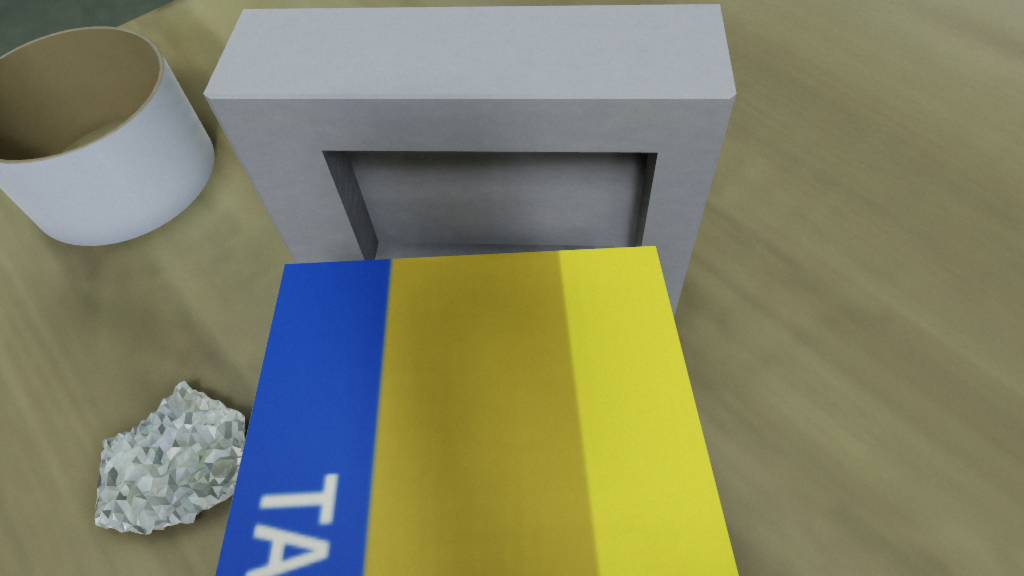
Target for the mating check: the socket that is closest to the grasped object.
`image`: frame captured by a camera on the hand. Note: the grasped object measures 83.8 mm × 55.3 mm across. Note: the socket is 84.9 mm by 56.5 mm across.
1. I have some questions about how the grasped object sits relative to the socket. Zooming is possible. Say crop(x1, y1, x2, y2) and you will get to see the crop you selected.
crop(160, 6, 730, 576)
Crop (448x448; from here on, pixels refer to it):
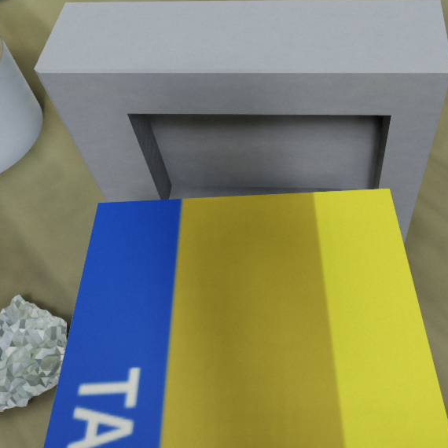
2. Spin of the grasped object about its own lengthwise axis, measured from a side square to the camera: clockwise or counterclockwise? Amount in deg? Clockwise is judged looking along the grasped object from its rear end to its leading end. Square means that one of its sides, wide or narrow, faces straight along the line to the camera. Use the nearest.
3 deg counterclockwise
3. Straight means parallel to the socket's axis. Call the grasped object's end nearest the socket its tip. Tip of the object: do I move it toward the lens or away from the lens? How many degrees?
Toward the lens, 6°
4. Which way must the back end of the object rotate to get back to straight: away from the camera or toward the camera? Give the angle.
Away from the camera, 6°
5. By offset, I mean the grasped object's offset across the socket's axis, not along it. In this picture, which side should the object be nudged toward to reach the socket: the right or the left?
It should be nudged toward the right.
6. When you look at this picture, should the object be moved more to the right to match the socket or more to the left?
right
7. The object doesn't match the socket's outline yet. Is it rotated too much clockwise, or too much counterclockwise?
It's rotated too much clockwise.
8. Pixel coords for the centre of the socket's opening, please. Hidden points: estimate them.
(263, 170)
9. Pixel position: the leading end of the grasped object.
(250, 252)
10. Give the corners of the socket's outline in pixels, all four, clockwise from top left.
(127, 113), (391, 115), (373, 217), (166, 212)
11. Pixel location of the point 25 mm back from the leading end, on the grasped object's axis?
(251, 320)
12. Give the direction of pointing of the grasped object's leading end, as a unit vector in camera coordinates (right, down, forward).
[-0.05, -0.77, 0.64]
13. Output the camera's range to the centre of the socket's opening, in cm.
19.4 cm
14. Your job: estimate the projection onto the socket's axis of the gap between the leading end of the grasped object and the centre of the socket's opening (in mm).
34.8
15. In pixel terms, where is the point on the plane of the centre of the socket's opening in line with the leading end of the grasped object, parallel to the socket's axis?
(258, 170)
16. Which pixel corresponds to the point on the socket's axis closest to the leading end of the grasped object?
(255, 253)
